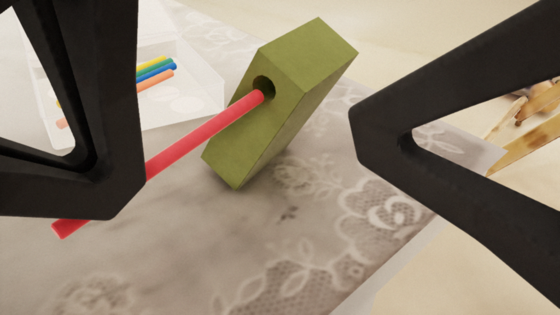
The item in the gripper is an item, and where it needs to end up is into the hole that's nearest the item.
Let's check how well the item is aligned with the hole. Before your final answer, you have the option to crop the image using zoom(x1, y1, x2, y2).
zoom(200, 30, 300, 130)
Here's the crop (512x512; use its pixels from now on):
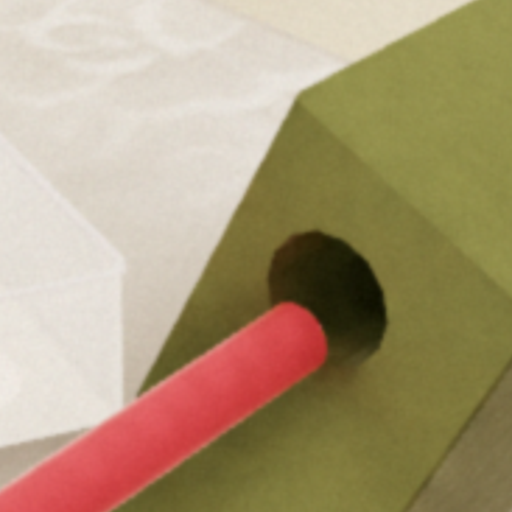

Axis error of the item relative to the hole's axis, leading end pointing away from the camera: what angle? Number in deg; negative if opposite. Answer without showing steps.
-10

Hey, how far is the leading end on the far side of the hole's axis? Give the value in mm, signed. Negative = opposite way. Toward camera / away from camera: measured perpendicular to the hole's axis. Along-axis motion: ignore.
2.7

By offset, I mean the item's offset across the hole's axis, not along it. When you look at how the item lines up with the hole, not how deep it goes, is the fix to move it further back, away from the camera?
No

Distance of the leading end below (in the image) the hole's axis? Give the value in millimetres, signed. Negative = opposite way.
1.0
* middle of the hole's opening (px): (326, 300)
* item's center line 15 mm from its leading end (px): (145, 439)
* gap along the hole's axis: 0.6 mm
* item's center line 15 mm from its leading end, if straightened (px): (165, 424)
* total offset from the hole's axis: 2.9 mm
